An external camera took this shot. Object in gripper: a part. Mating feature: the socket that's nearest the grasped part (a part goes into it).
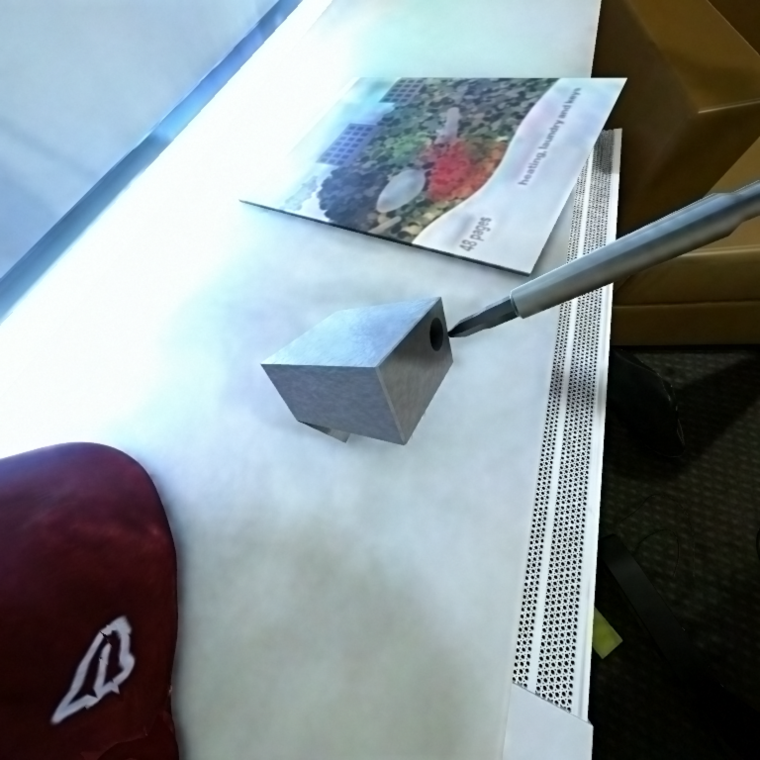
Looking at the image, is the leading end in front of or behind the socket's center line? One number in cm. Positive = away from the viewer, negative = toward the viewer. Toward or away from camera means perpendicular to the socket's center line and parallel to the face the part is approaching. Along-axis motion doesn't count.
+0.9

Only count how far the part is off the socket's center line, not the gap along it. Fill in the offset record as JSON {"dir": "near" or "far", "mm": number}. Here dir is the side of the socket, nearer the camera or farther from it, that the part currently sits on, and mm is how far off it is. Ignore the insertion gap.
{"dir": "far", "mm": 9}

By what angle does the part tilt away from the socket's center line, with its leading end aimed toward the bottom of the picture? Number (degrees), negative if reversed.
+20

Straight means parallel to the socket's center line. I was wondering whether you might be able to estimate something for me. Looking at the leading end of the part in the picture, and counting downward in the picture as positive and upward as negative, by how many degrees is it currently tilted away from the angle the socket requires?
+20°
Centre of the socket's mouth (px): (436, 334)
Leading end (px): (449, 334)
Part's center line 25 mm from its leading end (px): (530, 298)
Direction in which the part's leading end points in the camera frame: [-0.74, 0.29, 0.61]

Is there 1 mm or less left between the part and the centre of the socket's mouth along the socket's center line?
Yes
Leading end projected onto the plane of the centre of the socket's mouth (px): (447, 334)
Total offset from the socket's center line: 0.9 cm
